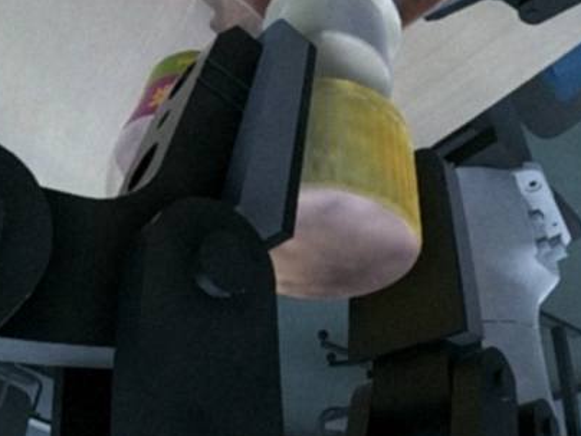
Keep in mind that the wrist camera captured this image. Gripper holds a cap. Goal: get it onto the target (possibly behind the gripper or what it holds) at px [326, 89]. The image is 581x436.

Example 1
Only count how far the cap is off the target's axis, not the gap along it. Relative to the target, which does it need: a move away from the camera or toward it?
toward
